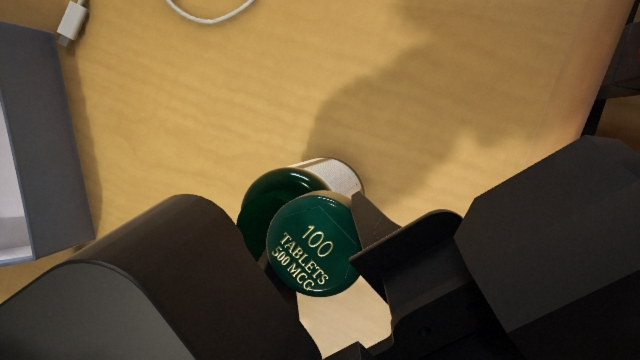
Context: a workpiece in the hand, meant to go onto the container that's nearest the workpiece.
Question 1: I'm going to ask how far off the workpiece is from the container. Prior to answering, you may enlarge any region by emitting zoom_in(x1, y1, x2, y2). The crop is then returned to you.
zoom_in(90, 0, 450, 360)
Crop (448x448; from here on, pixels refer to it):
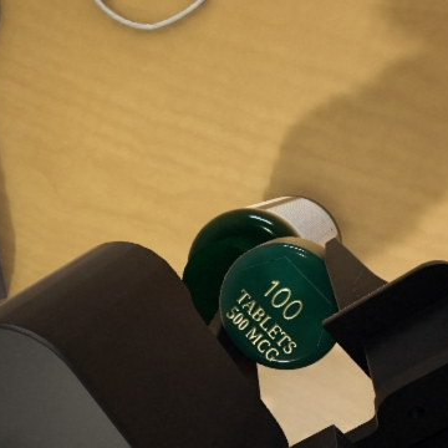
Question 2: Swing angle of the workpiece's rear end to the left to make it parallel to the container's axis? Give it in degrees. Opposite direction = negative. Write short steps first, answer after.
Leading end at (292, 295)
10 mm back along its center line: (285, 302)
If it were straight, that would be at (284, 302)
The difference has a component of 0.6 px to the right
At about 3.05 px/mm, that's 0.6 / 3.05 = 0.2 mm
Its rear end leans asin(0.2 / 10) = 1° that way, so its leading end points to the left
Answer: +1
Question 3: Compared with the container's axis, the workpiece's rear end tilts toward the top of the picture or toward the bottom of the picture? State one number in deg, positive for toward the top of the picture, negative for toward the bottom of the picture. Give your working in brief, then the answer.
Leading end at (292, 295)
10 mm back along its center line: (285, 302)
If it were straight, that would be at (284, 302)
The difference has a component of 0.1 px toward the top of the picture
At about 3.08 px/mm, that's 0.1 / 3.08 = 0.0 mm
Its rear end leans asin(0.0 / 10) = 0° that way
Answer: 0
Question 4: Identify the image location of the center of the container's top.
(222, 287)
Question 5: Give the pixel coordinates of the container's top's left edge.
(181, 284)
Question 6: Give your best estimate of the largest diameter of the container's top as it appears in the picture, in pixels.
88 px
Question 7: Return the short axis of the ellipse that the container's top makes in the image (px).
80 px
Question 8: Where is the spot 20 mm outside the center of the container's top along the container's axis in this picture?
(199, 301)
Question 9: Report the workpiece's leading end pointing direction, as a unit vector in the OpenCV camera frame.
[0.24, -0.11, 0.96]
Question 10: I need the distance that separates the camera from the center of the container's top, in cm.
21.2 cm
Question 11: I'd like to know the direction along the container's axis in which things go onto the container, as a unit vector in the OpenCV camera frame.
[0.26, -0.12, 0.96]
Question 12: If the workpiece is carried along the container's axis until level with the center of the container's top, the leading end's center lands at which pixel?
(296, 292)
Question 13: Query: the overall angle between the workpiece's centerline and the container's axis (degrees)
1°
